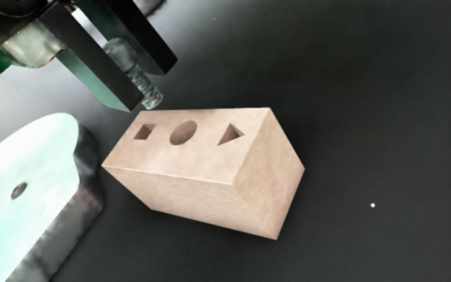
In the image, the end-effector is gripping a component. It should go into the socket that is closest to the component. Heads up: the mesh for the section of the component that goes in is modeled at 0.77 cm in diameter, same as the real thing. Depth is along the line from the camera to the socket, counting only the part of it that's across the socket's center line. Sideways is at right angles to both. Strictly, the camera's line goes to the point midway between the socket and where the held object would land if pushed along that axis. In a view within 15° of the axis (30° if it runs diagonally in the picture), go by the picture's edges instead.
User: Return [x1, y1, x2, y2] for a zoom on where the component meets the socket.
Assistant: [70, 30, 250, 210]
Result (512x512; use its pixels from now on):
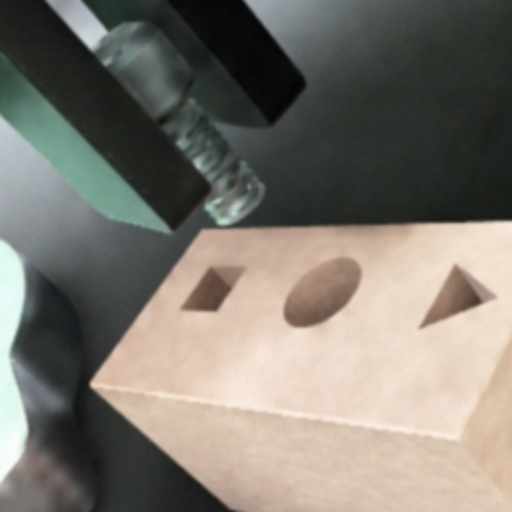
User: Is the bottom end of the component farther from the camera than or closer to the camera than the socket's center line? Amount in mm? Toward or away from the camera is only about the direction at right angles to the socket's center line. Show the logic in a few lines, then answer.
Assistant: Bottom at [240, 203], socket at [322, 291]
Gap along the axis ≈ 20.0 mm
Pushed straight in, it lands at [324, 304]
Its miss has a component of 11.2 px closer to the camera
Scale that way ≈ 3.86 px/mm
Offset = 11.2 / 3.86 = 2.9 mm
Answer: closer, 2.9 mm
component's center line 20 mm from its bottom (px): [136, 81]
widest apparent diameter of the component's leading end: 61 px
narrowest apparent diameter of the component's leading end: 25 px
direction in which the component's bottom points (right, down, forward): [0.49, 0.65, 0.59]
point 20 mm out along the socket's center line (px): [238, 191]
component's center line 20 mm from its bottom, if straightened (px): [138, 82]
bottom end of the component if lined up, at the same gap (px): [238, 191]
